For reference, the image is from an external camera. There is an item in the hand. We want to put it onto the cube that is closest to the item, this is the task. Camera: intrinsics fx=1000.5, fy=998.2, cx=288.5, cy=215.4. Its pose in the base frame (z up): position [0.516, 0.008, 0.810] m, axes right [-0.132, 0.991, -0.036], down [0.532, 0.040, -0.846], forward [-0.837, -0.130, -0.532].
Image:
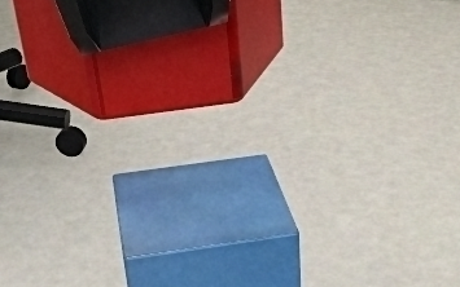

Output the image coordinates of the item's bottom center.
(159, 64)

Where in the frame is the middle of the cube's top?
(200, 201)

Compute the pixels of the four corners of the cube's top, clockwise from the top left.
(110, 173), (267, 152), (301, 232), (122, 259)

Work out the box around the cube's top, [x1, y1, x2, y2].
[110, 152, 301, 259]

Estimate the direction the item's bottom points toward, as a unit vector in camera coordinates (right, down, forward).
[0.05, 0.85, 0.53]

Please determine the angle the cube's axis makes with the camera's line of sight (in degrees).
59

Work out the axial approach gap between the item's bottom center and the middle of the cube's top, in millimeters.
24.5

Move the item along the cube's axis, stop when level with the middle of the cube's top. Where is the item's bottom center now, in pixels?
(172, 185)

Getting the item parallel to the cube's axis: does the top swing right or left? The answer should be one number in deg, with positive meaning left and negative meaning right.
-1

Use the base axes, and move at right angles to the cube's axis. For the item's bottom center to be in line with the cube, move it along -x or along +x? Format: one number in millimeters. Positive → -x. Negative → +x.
-5.2

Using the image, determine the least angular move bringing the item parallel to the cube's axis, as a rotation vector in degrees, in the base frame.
[-1, 0, 0]

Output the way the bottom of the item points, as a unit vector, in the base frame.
[0.00, 0.01, -1.00]

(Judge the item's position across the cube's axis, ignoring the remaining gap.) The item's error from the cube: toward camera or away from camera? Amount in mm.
Away from camera, 6.8 mm.

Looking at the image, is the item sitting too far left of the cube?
Yes

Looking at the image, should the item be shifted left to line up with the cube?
No

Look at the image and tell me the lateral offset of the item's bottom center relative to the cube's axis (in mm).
8.3
